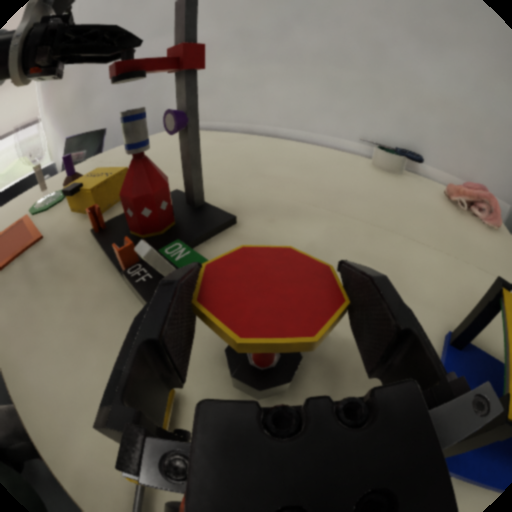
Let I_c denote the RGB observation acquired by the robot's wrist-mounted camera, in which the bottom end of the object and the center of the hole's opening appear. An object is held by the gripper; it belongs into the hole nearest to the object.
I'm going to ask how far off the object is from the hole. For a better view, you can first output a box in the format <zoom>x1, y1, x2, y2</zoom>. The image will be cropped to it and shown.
<zoom>210, 290, 310, 390</zoom>
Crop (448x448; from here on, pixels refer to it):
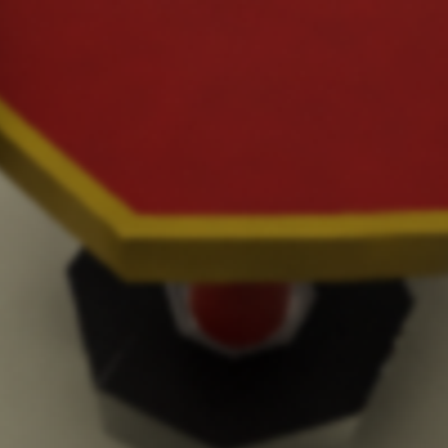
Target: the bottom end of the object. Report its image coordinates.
(237, 314)
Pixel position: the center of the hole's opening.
(240, 288)
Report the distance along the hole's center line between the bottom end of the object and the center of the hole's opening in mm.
2 mm
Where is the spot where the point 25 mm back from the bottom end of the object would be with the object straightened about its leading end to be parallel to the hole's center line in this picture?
(249, 222)
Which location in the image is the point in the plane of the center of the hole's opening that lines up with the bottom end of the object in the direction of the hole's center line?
(237, 318)
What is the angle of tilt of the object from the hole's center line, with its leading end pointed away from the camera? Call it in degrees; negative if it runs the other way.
-8
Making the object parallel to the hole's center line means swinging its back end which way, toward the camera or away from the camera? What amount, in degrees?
8 degrees toward
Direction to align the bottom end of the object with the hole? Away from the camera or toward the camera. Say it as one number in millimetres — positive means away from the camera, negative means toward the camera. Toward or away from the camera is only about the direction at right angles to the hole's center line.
+5
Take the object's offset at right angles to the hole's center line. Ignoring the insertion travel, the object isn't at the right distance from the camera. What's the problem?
It's too close to the camera.
